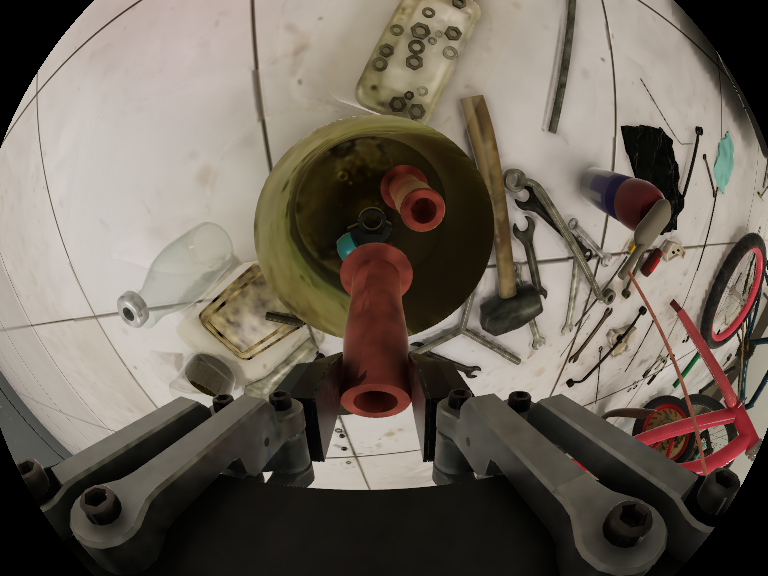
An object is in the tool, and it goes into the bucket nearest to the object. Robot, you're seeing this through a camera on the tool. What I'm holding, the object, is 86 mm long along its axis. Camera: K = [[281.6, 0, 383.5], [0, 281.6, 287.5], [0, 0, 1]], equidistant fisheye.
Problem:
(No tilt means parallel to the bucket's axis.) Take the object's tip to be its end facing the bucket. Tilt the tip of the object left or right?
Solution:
Left
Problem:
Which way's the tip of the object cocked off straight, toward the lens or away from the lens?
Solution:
Toward
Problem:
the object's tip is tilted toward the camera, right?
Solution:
yes
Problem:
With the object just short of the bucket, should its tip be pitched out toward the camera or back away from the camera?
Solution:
Back away from the camera
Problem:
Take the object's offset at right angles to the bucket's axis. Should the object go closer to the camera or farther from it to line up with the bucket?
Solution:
Closer
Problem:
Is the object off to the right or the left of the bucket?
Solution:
It's off to the left.
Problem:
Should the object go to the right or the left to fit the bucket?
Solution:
It should go to the right.
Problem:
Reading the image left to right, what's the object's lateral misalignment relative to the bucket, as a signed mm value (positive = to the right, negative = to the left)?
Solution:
-2.0 mm
